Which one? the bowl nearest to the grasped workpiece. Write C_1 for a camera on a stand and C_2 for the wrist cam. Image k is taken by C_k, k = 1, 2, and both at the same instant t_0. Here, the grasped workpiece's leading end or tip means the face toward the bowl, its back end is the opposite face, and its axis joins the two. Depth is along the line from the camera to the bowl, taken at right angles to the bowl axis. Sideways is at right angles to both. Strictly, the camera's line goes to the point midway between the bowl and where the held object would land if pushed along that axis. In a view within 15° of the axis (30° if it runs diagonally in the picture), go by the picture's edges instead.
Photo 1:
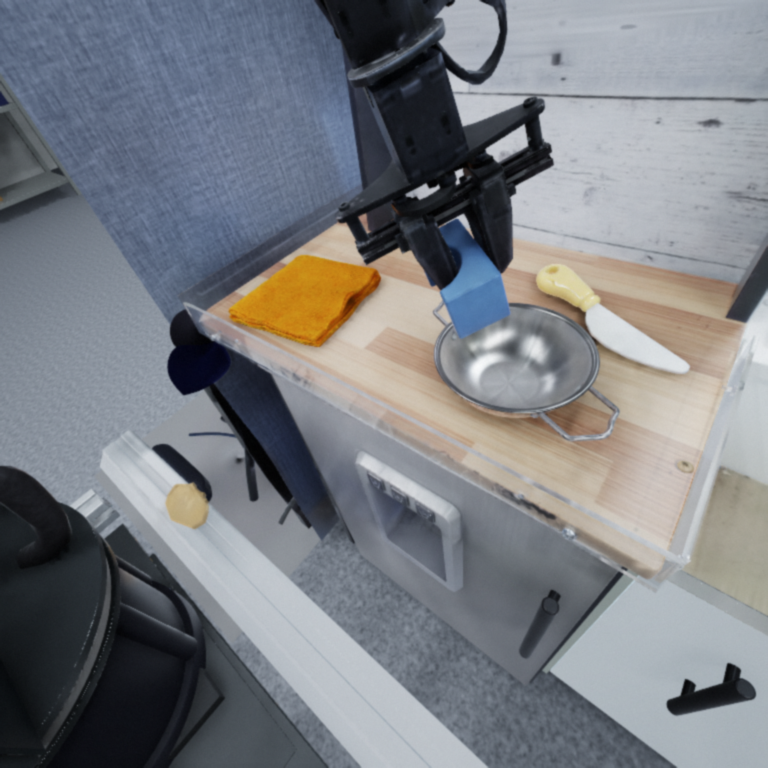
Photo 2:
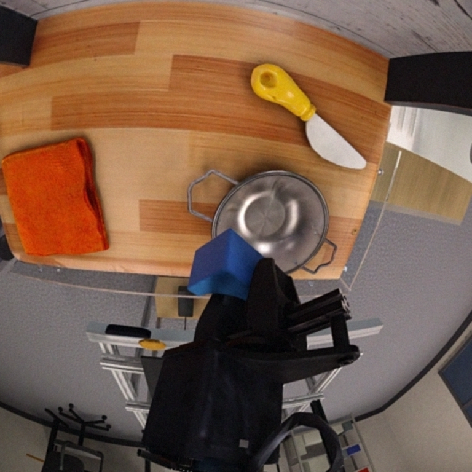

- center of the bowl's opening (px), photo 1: (512, 351)
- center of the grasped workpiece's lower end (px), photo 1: (465, 296)
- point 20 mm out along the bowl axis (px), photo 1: (515, 326)
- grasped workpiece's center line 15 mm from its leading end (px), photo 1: (458, 277)
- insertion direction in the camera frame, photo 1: [0.14, 0.68, 0.72]
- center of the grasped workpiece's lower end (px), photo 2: (244, 265)
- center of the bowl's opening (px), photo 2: (274, 231)
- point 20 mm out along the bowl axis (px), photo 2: (281, 244)
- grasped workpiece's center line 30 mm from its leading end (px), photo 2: (242, 305)
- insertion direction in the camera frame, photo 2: [-0.13, -0.47, 0.87]
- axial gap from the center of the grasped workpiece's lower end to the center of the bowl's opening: 37 mm
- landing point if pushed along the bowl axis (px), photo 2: (236, 238)
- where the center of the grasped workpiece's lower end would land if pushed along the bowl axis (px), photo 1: (465, 343)

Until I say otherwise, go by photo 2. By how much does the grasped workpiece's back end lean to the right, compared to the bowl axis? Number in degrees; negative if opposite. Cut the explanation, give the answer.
-15

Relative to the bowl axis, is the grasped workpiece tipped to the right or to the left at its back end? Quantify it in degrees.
left, 15°

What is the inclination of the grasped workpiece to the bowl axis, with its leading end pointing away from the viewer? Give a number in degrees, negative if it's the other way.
-9

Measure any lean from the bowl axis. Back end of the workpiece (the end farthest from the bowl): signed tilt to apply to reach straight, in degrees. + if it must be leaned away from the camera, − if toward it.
-9°

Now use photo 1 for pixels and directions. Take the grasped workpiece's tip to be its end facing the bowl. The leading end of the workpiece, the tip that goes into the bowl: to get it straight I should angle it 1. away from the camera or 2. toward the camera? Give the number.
2

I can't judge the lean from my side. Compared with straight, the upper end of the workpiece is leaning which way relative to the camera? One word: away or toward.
toward
